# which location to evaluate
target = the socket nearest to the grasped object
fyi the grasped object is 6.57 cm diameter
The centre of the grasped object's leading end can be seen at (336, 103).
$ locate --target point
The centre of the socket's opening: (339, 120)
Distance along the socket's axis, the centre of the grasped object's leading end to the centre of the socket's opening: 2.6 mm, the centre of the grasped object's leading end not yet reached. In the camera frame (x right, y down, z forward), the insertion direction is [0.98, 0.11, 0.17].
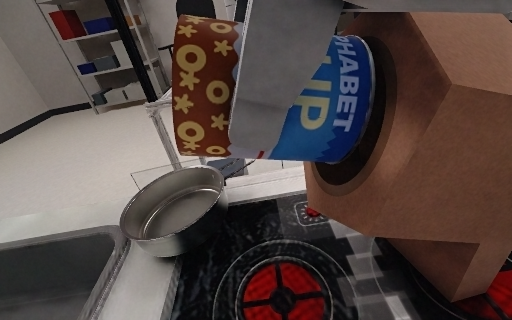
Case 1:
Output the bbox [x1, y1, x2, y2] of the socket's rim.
[312, 49, 385, 185]
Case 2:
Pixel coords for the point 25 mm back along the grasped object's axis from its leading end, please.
(292, 99)
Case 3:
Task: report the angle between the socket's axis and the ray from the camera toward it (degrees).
63
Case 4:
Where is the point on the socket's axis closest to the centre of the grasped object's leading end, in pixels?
(334, 119)
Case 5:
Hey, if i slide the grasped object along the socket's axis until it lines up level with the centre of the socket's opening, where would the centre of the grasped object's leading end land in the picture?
(340, 104)
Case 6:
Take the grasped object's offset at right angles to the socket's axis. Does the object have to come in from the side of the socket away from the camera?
Yes
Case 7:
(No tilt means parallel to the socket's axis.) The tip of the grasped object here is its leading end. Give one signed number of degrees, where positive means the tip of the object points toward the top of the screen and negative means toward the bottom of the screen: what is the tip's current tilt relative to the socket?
4
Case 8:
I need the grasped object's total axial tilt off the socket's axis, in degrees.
4
